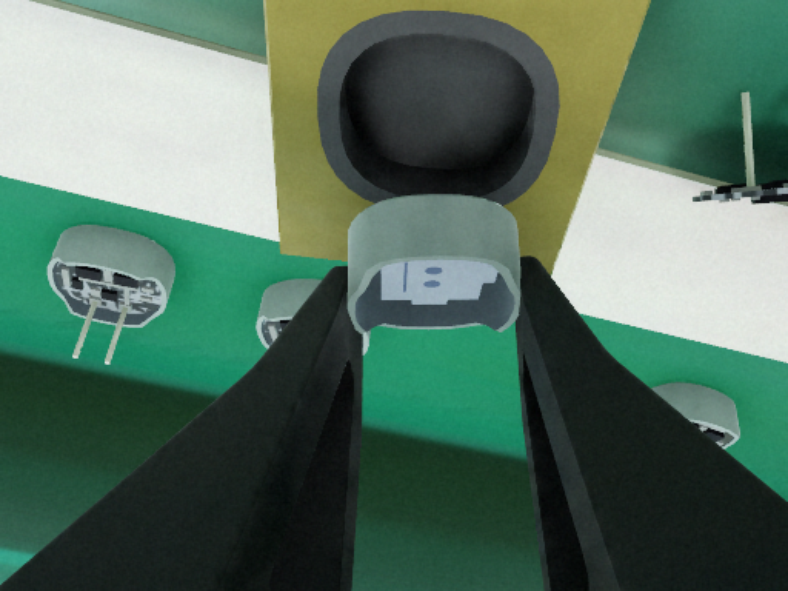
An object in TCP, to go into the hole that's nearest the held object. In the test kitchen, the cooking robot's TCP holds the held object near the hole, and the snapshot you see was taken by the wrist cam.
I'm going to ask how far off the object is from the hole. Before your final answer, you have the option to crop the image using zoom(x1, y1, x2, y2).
zoom(270, 0, 670, 400)
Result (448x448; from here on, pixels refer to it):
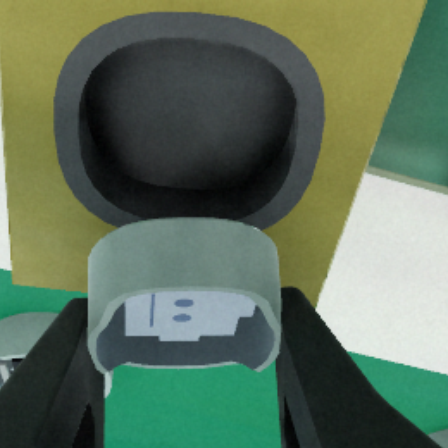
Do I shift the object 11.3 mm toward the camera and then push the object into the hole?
Not yet. Swing the object's tail end 6 deg left and 14 deg toward the camera, pivoting on its leading end. Then make that move, and slide it straight in.
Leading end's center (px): (181, 266)
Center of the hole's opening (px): (186, 140)
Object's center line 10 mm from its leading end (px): (183, 335)
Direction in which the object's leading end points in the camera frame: [-0.01, -0.93, 0.37]
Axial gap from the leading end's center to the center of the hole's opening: 12.4 mm
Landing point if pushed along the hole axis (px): (187, 200)
